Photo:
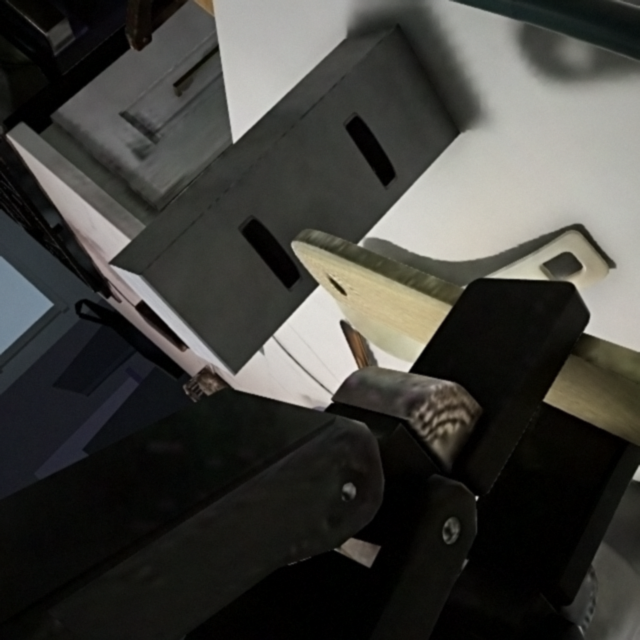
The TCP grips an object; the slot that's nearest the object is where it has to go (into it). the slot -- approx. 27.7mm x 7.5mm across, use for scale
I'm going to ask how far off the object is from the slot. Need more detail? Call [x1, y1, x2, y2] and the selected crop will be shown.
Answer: [160, 80, 540, 460]
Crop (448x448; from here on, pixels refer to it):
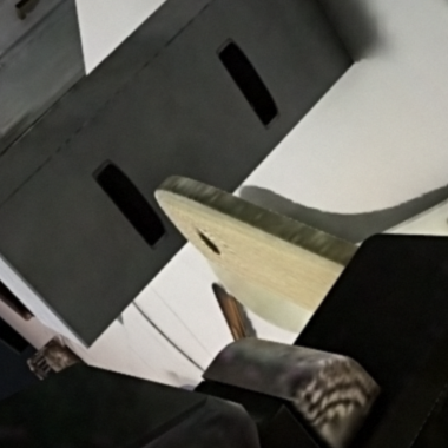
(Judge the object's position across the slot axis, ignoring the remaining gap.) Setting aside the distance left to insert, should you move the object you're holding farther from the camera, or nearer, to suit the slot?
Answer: Farther
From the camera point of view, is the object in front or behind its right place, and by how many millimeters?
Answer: In front, 2.7 mm
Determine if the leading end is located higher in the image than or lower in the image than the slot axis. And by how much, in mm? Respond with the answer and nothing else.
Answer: 0.3 mm higher
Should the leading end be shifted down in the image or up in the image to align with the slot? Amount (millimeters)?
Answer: 0.3 mm down
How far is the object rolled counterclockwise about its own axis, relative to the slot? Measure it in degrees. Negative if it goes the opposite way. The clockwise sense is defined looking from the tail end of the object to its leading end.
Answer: 0
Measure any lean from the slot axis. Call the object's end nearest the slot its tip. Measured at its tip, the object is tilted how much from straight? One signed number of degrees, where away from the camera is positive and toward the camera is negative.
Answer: +4°
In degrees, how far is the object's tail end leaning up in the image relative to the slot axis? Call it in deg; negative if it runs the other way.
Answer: -5
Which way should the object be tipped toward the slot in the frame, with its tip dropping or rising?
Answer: dropping
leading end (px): (177, 212)
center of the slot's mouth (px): (132, 204)
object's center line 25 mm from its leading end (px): (224, 230)
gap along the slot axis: 29.6 mm
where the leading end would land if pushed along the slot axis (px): (125, 201)
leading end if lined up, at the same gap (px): (186, 214)
